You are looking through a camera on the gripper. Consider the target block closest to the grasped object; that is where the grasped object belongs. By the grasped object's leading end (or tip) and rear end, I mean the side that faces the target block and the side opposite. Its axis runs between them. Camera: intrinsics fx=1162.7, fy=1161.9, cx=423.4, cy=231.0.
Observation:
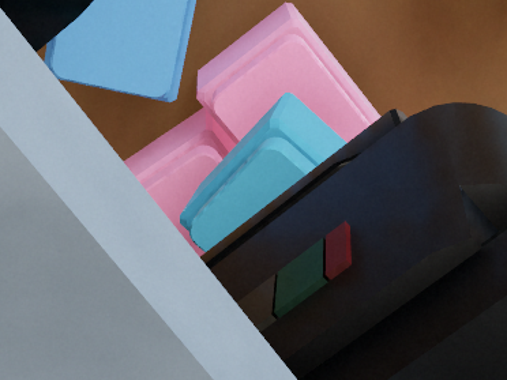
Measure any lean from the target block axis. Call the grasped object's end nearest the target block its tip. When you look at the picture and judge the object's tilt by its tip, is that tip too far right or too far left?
The tip is too far right.
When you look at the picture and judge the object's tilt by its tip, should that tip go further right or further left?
The tip should go further left.
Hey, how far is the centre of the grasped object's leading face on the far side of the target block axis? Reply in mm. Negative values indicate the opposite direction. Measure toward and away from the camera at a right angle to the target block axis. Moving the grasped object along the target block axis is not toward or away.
6.5
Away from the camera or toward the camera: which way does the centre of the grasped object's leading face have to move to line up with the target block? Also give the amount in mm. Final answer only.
Toward, 6.5 mm
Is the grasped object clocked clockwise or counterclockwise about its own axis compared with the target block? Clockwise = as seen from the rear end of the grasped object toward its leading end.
Counterclockwise
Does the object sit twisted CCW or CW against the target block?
It sits twisted 10.2° CCW.
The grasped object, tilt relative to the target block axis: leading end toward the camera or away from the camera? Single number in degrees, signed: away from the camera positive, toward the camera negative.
3.9
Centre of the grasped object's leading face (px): (345, 229)
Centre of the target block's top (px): (327, 162)
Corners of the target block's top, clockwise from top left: (203, 104), (296, 32), (441, 215), (354, 281)
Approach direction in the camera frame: [-0.17, -0.34, 0.92]
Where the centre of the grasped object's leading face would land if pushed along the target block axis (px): (336, 200)
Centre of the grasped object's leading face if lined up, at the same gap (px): (335, 188)
